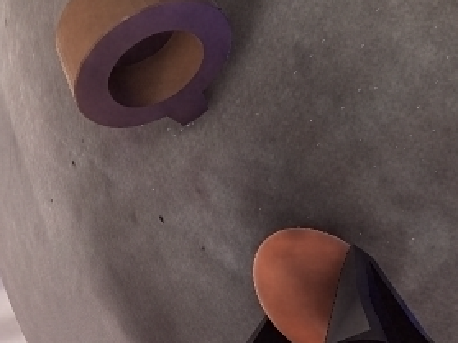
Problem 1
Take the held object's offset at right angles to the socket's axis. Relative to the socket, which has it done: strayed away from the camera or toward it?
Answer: away

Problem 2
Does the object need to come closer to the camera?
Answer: Yes.

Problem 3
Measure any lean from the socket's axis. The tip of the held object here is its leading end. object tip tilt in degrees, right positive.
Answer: -10
